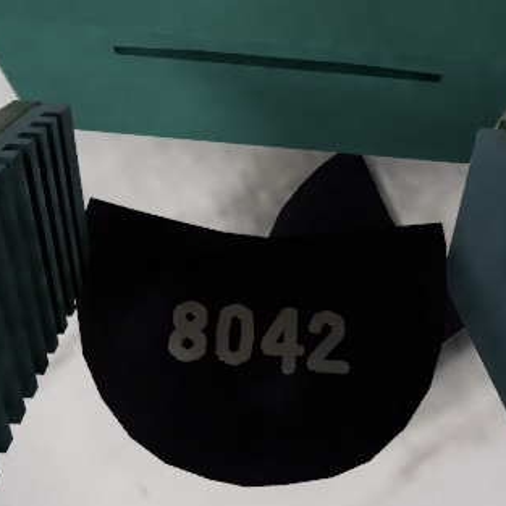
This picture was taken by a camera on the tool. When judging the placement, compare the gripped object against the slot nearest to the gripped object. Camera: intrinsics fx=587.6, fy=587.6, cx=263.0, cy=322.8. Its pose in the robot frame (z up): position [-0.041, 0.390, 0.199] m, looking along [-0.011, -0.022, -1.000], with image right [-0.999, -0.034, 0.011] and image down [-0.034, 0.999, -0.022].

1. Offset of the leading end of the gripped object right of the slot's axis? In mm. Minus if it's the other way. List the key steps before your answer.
Leading end at (267, 208), slot at (278, 62)
Gap along the axis ≈ 27.3 mm
Pushed straight in, it lands at (280, 54)
Its miss has a component of 1.8 px right
Scale that way ≈ 6.13 px/mm
Offset = 1.8 / 6.13 = 0.3 mm
Final answer: +0.3
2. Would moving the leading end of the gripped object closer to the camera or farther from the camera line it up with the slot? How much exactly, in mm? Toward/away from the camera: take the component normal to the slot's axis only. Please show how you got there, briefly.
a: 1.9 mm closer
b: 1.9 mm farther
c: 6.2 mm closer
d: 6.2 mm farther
Leading end at (267, 208), slot at (278, 62)
Gap along the axis ≈ 27.3 mm
Pushed straight in, it lands at (280, 54)
Its miss has a component of 8.3 px closer to the camera
Scale that way ≈ 4.28 px/mm
Offset = 8.3 / 4.28 = 1.9 mm
Final answer: b
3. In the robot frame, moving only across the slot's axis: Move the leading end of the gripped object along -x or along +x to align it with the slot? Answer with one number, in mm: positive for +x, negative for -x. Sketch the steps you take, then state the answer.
Move right ≈ -0.3 mm, along [-1.00, 0.06, 0.00]
Move farther from the camera ≈ 1.9 mm, along [0.02, 0.24, -0.97]
x: -0.3 × -1.0 + 1.9 × 0.02 = 0.3 mm
Final answer: +0.3
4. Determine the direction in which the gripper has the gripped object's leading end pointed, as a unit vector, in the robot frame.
[-0.05, -0.96, -0.26]
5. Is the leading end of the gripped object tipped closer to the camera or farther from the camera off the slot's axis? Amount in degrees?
Farther, 1 deg
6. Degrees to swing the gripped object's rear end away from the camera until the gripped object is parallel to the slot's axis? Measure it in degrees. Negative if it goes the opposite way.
+1
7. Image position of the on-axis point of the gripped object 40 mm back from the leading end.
(243, 485)
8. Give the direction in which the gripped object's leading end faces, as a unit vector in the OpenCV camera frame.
[0.08, -0.96, 0.28]
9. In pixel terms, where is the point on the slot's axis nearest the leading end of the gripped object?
(264, 214)
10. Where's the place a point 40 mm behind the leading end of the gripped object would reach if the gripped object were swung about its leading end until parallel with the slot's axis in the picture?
(242, 485)
